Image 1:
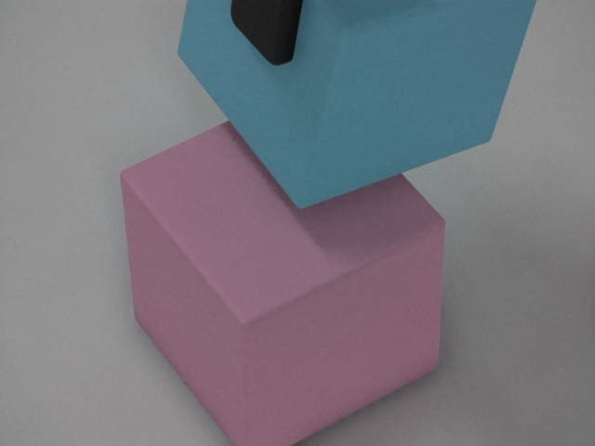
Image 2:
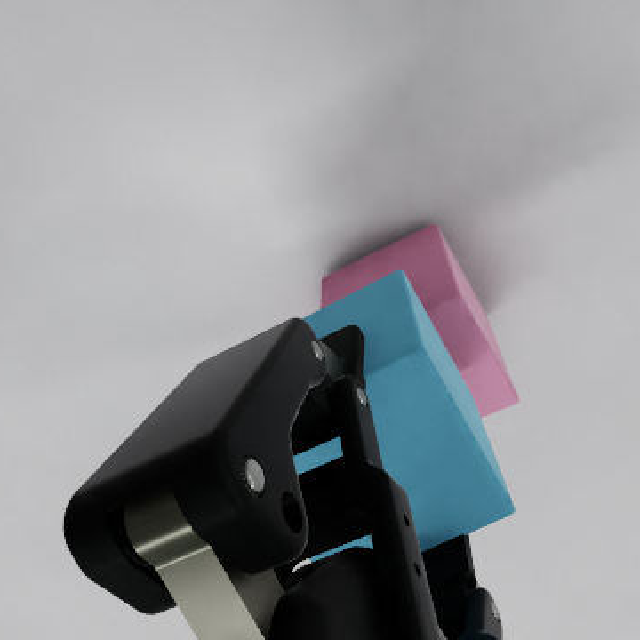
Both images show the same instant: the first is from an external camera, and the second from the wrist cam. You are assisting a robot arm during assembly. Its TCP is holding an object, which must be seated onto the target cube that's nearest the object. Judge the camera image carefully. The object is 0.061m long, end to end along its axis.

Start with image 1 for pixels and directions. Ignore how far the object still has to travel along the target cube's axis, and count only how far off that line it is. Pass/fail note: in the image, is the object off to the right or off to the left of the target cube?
Off to the right

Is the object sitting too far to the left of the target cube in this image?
No

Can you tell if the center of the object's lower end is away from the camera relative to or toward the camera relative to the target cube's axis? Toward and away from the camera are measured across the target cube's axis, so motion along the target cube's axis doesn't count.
Away

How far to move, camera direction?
24 mm toward the camera.

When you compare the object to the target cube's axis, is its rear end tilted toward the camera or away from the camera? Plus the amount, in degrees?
Away, 1°

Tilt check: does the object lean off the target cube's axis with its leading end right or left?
Left

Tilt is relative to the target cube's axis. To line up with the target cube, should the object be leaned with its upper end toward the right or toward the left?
Its upper end should be leaned toward the left.

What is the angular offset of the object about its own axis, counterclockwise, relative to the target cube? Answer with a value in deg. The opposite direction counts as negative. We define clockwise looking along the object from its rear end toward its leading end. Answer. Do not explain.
0
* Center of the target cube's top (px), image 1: (280, 194)
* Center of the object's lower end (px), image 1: (333, 98)
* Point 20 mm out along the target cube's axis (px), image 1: (279, 140)
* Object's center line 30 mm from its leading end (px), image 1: (355, 13)
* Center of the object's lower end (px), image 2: (366, 369)
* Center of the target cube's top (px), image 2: (421, 382)
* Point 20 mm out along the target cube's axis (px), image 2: (429, 418)
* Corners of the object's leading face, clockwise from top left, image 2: (255, 341), (401, 266), (473, 397), (334, 463)
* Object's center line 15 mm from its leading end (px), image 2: (368, 391)
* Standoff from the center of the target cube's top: 10 mm
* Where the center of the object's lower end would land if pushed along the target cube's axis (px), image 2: (365, 352)
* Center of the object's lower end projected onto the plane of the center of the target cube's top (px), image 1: (333, 126)
